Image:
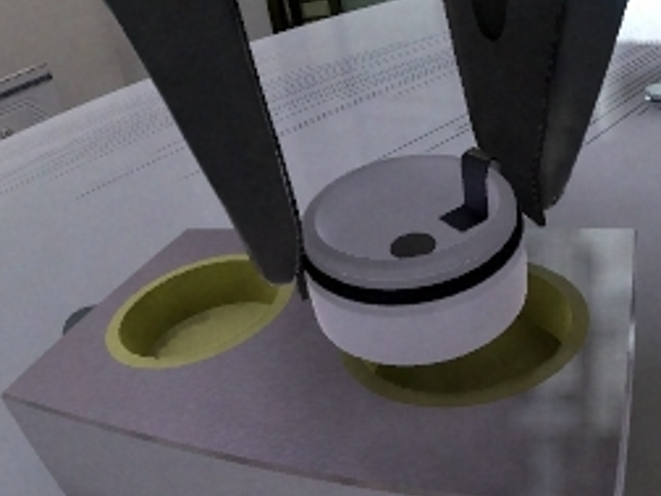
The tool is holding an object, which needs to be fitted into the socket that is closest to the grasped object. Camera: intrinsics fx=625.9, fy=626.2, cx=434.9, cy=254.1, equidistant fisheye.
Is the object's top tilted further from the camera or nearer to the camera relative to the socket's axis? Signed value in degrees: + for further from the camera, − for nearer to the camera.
-8
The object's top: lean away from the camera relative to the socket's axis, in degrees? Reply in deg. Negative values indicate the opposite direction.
-8
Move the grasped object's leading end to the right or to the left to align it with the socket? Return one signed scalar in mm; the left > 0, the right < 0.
-5
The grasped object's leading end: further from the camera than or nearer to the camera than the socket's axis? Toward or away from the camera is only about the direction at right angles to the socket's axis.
Further
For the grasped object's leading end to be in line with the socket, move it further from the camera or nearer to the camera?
Nearer
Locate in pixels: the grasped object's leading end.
(420, 290)
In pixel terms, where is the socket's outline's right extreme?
(567, 301)
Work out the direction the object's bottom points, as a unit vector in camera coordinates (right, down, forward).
[0.11, 0.80, 0.59]
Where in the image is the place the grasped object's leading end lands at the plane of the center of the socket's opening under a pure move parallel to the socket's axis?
(426, 322)
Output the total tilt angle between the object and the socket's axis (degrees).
8°
